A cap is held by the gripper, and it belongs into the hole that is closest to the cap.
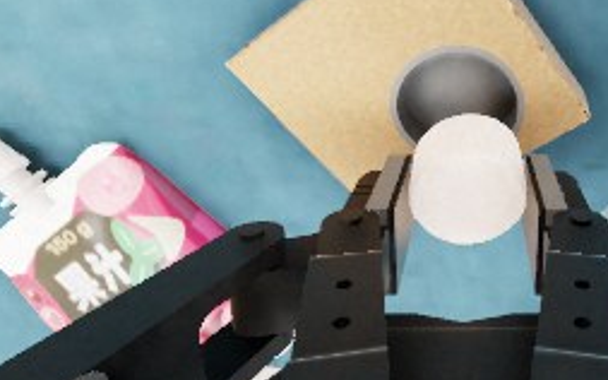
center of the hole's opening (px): (456,107)
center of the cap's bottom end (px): (467,158)
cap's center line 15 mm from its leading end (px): (467,189)
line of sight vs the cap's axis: 35.1 deg
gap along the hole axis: 10 mm
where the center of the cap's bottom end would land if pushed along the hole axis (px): (469,140)
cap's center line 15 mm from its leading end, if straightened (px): (464,189)

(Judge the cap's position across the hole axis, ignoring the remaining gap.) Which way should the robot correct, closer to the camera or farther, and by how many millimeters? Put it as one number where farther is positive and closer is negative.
-11 mm

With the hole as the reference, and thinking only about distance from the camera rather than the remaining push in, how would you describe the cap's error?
Further from the camera than the target

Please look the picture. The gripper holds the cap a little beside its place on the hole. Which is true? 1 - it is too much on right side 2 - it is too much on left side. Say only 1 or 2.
1

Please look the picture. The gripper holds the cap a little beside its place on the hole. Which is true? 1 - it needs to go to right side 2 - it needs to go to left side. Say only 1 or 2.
2

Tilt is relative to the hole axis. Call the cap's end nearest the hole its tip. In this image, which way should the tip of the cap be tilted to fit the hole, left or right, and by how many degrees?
Right, 3.6 degrees

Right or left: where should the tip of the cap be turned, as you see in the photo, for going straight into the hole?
right
